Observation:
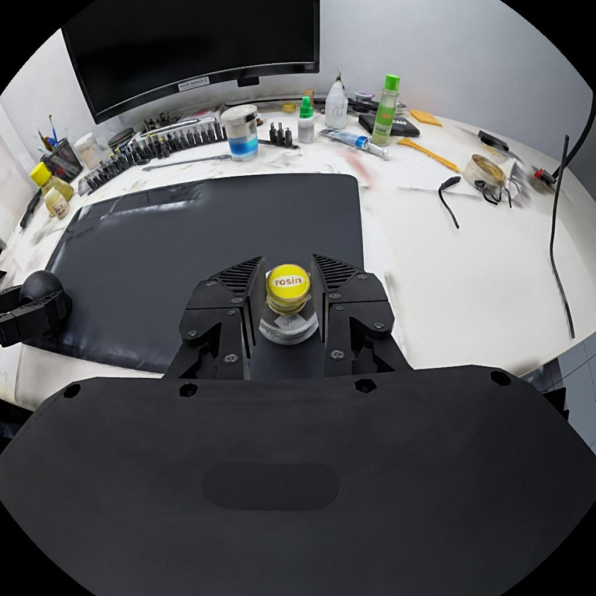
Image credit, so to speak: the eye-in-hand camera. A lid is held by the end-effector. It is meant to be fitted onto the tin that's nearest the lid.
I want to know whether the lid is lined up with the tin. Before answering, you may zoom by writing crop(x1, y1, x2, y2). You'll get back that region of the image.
crop(240, 230, 340, 330)
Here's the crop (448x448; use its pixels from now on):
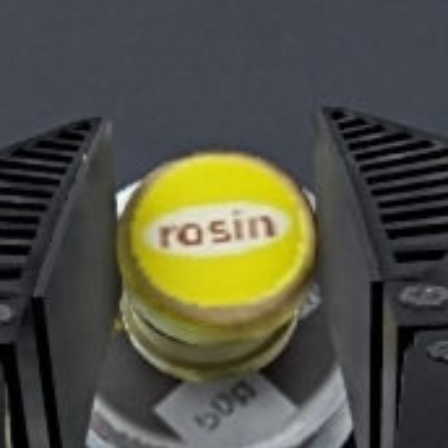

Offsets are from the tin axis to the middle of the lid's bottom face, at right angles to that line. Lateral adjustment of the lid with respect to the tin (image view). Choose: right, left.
Left

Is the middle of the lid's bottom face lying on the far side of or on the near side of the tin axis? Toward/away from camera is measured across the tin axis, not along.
near side

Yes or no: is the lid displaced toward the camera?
Yes

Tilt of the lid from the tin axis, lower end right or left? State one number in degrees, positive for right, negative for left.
-1

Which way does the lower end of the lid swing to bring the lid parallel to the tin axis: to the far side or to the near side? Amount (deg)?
near side, 1°
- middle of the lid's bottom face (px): x=218, y=256
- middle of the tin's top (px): x=206, y=270
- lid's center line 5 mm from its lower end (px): x=217, y=240
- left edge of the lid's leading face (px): x=121, y=268
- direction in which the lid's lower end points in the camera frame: [0.00, 0.44, 0.90]
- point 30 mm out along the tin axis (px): x=192, y=165
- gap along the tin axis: 0.009 m
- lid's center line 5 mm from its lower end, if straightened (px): x=216, y=240
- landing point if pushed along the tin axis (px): x=221, y=283
